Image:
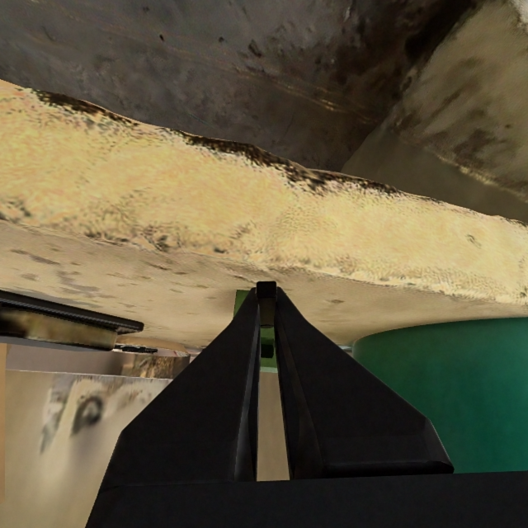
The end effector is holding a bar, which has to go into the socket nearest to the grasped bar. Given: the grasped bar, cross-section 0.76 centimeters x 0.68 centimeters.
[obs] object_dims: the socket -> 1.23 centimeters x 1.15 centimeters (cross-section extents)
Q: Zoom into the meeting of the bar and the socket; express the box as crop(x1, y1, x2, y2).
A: crop(210, 280, 310, 380)
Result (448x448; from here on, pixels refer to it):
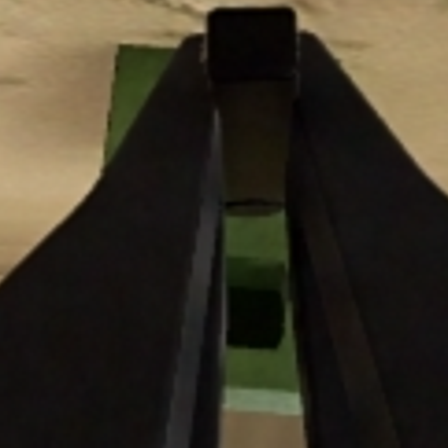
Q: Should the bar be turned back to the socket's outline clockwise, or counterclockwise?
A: clockwise
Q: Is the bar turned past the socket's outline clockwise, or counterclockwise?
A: counterclockwise
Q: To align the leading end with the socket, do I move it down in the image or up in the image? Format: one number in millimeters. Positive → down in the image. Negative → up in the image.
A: +7.7
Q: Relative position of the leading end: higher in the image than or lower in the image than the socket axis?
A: Higher
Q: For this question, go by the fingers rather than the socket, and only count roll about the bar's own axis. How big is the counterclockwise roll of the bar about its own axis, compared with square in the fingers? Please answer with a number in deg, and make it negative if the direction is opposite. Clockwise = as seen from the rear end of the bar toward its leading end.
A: 0
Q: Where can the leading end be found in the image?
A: [256, 187]
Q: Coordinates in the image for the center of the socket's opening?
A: [239, 301]
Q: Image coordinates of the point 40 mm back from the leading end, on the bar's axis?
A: [252, 68]
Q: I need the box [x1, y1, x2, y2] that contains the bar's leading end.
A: [223, 156, 288, 219]
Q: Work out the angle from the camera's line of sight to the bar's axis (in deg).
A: 13 degrees
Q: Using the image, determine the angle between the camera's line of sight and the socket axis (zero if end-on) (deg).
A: 8 degrees
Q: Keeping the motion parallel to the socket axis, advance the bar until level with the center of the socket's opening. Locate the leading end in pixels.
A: [256, 241]
